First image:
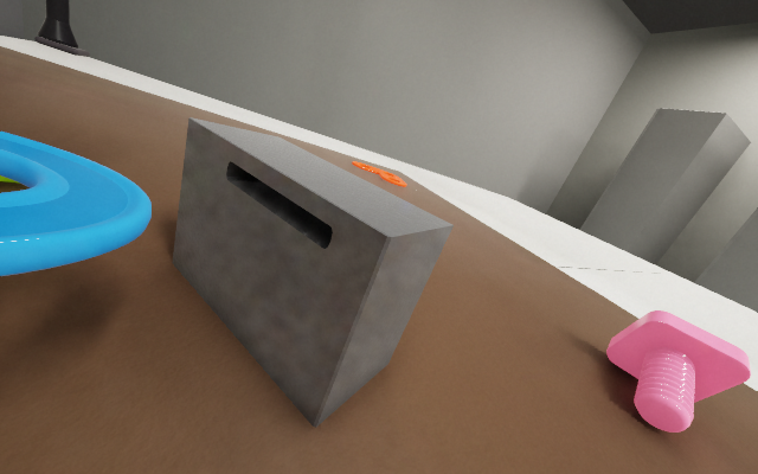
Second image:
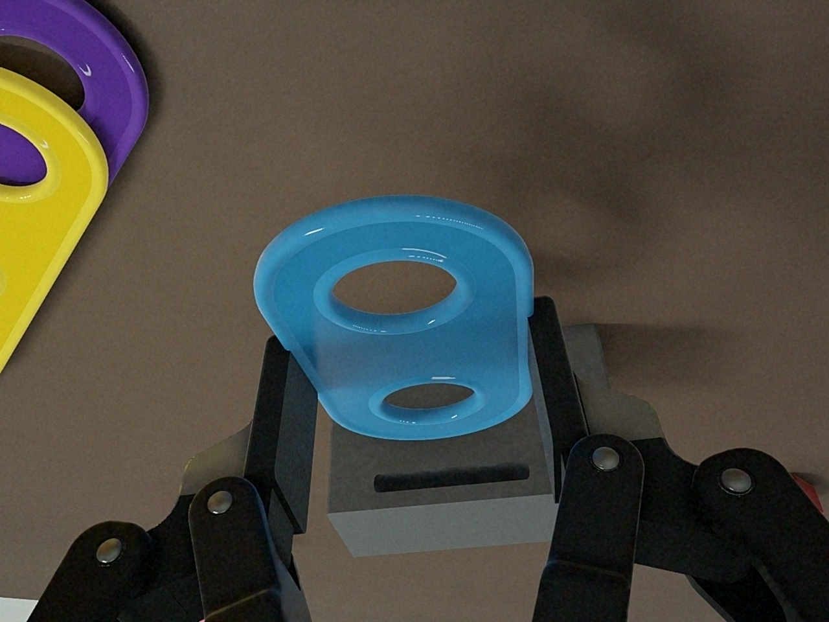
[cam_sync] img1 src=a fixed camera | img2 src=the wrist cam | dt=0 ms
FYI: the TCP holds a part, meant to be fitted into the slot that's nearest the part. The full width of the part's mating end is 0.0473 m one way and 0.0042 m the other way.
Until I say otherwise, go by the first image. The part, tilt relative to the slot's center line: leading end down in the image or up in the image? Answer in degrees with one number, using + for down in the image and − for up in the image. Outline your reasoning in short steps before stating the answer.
Leading end at (142, 197)
10 mm back along its center line: (72, 188)
If it were straight, that would be at (71, 196)
The difference has a component of 7.5 px up in the image
At about 5.93 px/mm, that's 7.5 / 5.93 = 1.3 mm
Its tail end leans asin(1.3 / 10) = 7° that way, so its leading end points down in the image
Final answer: 7
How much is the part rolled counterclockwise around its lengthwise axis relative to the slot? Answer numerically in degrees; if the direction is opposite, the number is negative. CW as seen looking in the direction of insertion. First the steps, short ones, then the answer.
Across its leading end, its midline runs from (140, 206) to (144, 187)
Matched to the slot, that would run from (140, 206) to (145, 187)
So it's rolled about 1° counterclockwise
Final answer: 1
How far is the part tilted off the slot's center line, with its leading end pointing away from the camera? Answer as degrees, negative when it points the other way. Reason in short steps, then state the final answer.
Leading end at (142, 197)
10 mm back along its center line: (72, 188)
If it were straight, that would be at (71, 196)
The difference has a component of 0.9 px toward the camera
At about 1.43 px/mm, that's 0.9 / 1.43 = 0.6 mm
Its tail end leans asin(0.6 / 10) = 3° that way, so its leading end points away from the camera
Final answer: 3
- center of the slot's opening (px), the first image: (271, 200)
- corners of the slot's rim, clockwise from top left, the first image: (228, 159), (334, 229), (327, 251), (225, 178)
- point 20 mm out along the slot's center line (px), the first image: (196, 199)
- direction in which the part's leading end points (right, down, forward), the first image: [0.50, 0.02, 0.87]
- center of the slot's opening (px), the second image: (450, 476)
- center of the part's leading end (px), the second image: (440, 432)
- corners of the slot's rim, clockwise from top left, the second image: (373, 474), (528, 460), (531, 479), (373, 493)
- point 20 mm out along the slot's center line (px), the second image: (443, 447)
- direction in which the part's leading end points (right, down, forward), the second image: [0.15, 0.49, 0.86]
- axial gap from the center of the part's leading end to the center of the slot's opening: 30.0 mm
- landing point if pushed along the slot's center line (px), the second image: (452, 477)
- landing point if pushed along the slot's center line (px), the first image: (271, 198)
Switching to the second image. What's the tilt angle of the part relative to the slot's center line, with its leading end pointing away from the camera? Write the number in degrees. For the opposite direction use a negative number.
8
